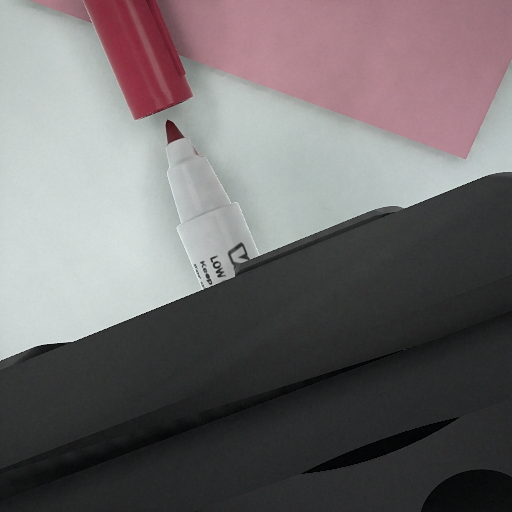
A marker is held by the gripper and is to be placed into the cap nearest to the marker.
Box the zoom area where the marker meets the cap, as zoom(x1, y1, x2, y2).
zoom(100, 90, 250, 240)
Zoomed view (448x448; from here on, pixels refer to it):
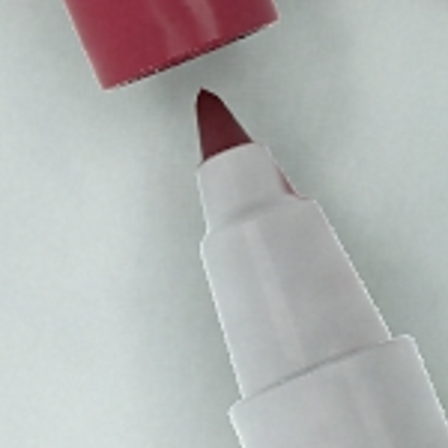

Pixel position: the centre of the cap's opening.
(192, 56)

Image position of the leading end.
(201, 87)

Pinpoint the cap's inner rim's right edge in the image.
(271, 24)

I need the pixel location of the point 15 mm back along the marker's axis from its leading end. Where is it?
(272, 259)

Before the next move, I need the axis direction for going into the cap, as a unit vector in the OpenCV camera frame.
[-0.36, -0.88, -0.31]

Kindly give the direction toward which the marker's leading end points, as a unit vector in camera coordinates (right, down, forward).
[-0.38, -0.92, -0.05]

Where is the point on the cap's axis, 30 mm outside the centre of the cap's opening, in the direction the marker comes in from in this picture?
(335, 391)

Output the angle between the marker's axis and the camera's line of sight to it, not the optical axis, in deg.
74

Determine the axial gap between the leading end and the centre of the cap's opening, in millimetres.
2

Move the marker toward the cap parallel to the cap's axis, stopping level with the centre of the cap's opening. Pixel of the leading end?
(188, 58)

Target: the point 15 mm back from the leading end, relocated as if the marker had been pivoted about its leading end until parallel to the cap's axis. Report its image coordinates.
(274, 259)

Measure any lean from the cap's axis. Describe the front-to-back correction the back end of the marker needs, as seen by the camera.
Leaning away from the camera

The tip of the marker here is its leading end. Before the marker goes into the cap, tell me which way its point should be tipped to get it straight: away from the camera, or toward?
Toward

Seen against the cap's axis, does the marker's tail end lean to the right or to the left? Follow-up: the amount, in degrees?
1 degree left

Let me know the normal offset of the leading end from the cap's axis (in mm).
0
